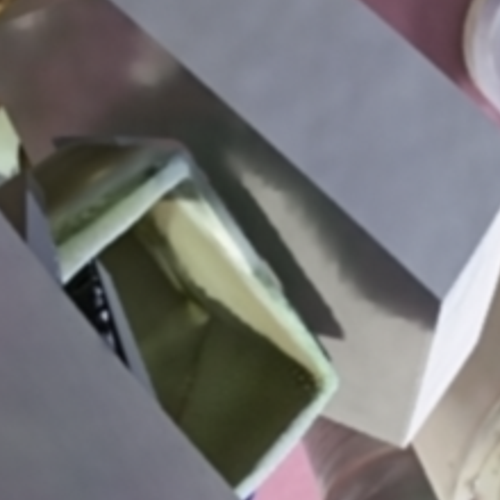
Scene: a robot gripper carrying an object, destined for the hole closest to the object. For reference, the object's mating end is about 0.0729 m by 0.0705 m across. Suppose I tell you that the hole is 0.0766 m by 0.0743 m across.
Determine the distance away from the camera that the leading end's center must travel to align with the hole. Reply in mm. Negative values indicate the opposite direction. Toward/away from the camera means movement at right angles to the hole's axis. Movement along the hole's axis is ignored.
20.8

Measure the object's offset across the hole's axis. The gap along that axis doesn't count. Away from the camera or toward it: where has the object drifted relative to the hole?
Toward it

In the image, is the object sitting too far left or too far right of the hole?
Right

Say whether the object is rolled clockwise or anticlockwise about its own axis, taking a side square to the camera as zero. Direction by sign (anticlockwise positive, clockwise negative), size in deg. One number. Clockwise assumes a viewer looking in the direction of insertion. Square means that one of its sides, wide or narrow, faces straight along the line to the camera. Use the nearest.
-27

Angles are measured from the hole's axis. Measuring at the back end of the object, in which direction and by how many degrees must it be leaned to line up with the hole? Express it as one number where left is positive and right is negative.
-3°

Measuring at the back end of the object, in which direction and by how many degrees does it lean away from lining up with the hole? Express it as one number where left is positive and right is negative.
+3°

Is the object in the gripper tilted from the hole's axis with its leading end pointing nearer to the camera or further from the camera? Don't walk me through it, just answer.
nearer
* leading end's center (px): (195, 253)
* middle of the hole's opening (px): (180, 245)
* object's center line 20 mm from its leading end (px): (134, 309)
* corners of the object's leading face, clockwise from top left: (65, 136), (187, 142), (349, 386), (199, 321)
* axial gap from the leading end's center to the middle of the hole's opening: 5.7 mm
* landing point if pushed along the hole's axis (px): (211, 236)
